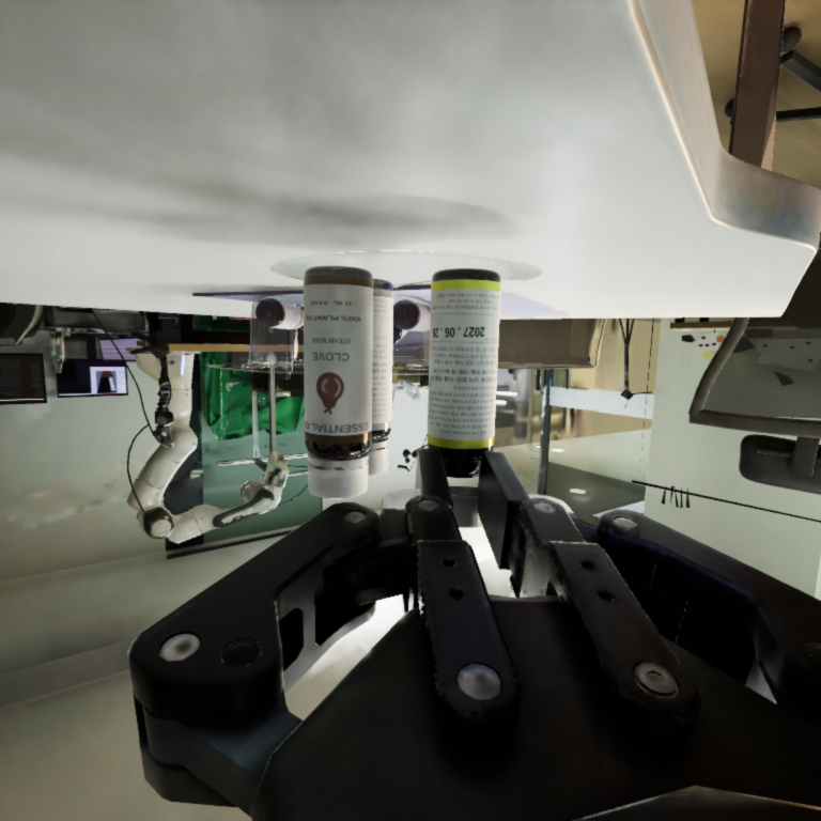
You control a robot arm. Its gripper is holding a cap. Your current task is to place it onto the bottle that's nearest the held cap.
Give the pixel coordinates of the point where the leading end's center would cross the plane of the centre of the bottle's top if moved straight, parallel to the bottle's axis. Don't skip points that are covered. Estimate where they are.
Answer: (454, 472)
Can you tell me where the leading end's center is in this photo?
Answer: (453, 486)
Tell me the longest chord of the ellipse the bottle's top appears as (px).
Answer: 45 px
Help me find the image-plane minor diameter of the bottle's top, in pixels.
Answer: 11 px
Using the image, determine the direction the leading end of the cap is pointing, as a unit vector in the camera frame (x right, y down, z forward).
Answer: [0.04, -0.99, 0.16]
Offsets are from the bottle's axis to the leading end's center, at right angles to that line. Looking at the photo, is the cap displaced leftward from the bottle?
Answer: Yes
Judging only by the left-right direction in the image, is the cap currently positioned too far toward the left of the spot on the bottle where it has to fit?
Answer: Yes
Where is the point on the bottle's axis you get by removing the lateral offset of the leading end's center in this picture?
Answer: (458, 486)
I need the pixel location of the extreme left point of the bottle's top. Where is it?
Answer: (436, 471)
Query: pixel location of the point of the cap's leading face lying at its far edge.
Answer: (454, 486)
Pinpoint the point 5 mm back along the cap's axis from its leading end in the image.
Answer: (453, 500)
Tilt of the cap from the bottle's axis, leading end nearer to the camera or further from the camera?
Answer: Further
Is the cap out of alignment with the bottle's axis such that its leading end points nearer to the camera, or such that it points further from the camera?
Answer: Further
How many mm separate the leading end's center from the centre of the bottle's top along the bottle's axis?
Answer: 5.3 mm
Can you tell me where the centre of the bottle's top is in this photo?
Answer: (459, 472)
